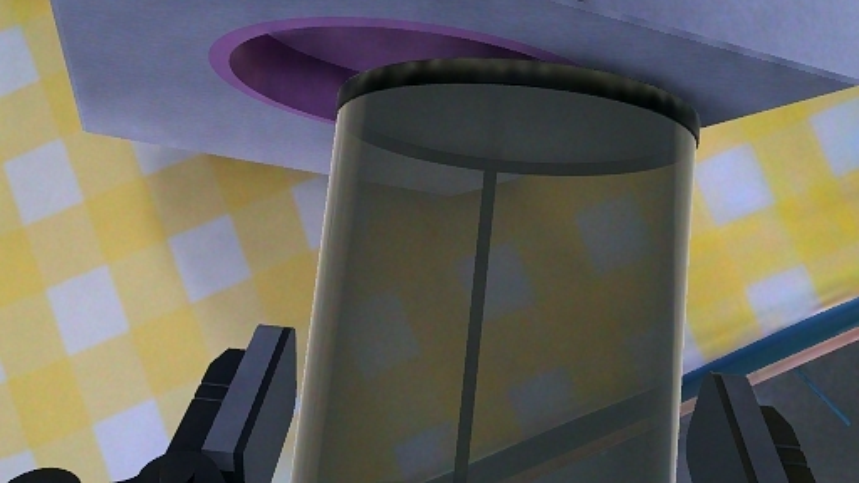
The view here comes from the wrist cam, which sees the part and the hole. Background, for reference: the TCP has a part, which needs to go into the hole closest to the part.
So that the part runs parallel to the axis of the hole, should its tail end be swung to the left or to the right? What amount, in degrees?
1 degree left

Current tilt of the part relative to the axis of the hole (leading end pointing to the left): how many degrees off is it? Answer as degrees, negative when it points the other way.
1

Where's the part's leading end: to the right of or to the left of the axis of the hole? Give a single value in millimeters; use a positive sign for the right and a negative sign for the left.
23.5

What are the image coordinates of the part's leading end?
[514, 118]

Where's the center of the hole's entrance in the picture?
[414, 94]

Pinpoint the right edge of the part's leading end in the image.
[691, 135]

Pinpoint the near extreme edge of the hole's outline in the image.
[407, 29]

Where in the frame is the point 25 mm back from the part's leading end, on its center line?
[504, 224]

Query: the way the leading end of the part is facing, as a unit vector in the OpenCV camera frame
[0.10, -0.99, 0.11]

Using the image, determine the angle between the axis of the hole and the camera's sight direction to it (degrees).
74

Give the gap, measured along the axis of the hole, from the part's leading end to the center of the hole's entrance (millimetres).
2.4

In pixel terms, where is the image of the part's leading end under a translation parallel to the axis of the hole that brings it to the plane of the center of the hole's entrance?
[515, 107]
